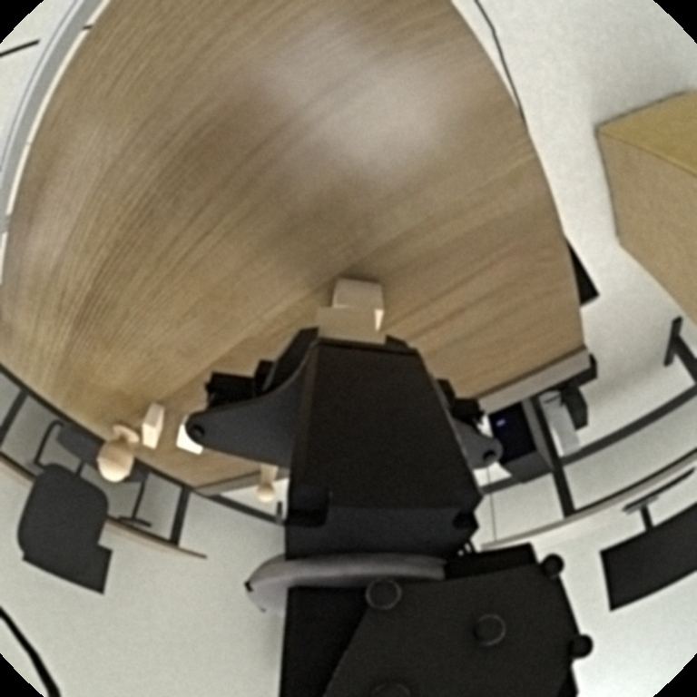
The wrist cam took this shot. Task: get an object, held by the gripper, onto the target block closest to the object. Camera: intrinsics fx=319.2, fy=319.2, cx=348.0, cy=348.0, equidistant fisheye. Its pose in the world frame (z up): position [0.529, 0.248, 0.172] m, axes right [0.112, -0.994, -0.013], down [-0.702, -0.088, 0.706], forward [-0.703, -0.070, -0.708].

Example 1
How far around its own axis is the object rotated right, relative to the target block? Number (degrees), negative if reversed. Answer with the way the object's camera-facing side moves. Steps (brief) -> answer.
Across its leading end, its midline runs from (320, 329) to (375, 328)
Matched to the target block, that would run from (320, 324) to (374, 332)
So it's rolled about 12° left
Final answer: -12

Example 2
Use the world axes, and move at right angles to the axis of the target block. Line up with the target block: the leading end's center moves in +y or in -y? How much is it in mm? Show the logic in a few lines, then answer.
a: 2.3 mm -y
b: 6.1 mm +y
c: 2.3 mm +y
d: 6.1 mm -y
Move right ≈ 4.3 mm, along [0.11, -0.99, 0.00]
Move away from the camera ≈ 16.9 mm, along [-0.99, -0.11, 0.00]
y: 4.3 × -0.99 + 16.9 × -0.11 = -6.1 mm
Final answer: d

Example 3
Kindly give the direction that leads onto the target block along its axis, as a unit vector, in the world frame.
[0.00, 0.00, -1.00]

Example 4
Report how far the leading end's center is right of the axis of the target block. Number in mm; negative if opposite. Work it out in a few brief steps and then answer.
Leading end at (347, 328), target block at (355, 325)
Gap along the axis ≈ 21.9 mm
Pushed straight on, it lands at (348, 302)
Its miss has a component of 7.5 px left
Scale that way ≈ 1.73 px/mm
Offset = 7.5 / 1.73 = 4.3 mm
Final answer: -4.3

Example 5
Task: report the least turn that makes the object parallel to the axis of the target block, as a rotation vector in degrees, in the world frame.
[1, -1, 0]

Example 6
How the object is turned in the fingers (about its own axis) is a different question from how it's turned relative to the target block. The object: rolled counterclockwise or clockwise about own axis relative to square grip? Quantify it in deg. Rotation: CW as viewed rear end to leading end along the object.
Counterclockwise, 10°

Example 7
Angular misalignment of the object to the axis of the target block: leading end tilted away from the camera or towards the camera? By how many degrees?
Away, 1°

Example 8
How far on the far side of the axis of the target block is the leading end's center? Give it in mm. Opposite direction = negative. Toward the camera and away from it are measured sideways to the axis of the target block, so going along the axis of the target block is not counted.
-16.9

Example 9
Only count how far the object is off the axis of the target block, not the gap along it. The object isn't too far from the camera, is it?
No, it isn't.

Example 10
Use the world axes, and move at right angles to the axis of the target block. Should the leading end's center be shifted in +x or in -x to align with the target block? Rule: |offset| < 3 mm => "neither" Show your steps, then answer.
Move right ≈ 4.3 mm, along [0.11, -0.99, 0.00]
Move away from the camera ≈ 16.9 mm, along [-0.99, -0.11, 0.00]
x: 4.3 × 0.11 + 16.9 × -0.99 = -16.3 mm
Final answer: -x
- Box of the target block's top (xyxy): [329, 303, 384, 345]
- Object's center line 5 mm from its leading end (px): (347, 335)
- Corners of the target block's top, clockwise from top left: (335, 303), (384, 310), (373, 345), (329, 339)
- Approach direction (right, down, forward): [0.01, -0.71, 0.71]
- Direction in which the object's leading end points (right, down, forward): [0.02, -0.69, 0.72]
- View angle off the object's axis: 40°
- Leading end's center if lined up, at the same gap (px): (355, 352)
